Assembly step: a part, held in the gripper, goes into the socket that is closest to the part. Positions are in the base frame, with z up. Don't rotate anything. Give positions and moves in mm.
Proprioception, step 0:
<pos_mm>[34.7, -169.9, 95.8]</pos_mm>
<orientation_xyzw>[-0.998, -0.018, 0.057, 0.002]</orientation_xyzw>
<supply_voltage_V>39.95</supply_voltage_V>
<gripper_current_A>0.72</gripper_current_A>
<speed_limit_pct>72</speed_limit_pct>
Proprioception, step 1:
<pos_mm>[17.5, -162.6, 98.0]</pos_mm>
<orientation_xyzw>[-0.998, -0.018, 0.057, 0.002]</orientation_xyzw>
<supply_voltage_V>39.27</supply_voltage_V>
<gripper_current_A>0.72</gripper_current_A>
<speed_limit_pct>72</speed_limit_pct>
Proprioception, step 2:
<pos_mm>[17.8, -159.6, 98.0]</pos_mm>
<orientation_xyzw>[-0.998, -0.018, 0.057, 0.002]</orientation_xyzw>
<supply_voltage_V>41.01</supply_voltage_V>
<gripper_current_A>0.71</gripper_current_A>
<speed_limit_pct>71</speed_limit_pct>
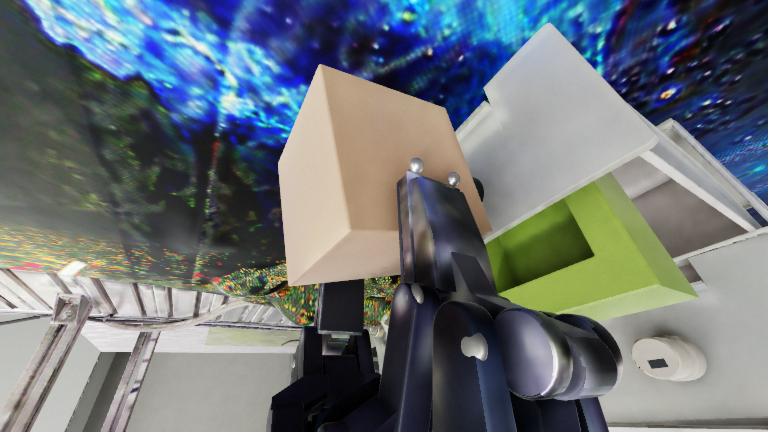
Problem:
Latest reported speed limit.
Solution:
71%
